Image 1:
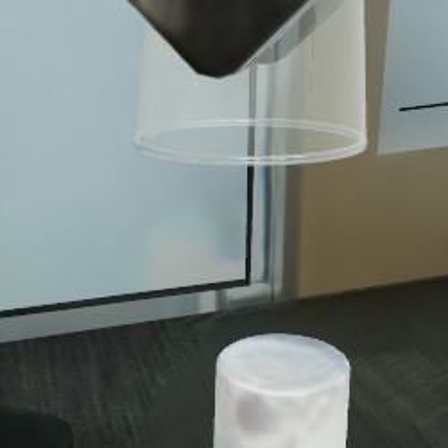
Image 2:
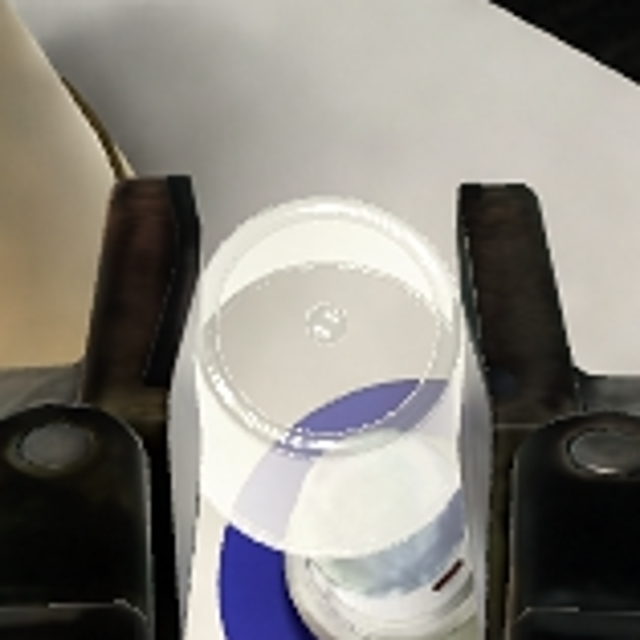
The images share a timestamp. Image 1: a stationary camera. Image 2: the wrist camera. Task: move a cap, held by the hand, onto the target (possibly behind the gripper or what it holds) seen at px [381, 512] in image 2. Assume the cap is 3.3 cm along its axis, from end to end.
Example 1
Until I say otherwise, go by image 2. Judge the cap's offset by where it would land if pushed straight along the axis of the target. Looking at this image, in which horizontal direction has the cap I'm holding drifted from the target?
To the left.
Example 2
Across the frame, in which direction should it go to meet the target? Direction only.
right
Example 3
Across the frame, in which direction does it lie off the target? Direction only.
left
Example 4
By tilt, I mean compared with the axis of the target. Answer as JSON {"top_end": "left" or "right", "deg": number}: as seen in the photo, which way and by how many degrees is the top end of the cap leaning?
{"top_end": "right", "deg": 6}
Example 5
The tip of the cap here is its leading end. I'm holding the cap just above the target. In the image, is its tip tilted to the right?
No
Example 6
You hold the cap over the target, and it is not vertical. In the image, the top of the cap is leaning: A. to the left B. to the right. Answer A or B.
B
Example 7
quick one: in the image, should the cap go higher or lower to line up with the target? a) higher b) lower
b
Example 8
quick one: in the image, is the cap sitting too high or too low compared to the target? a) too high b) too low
a
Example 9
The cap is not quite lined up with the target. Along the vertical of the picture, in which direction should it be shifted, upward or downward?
Downward
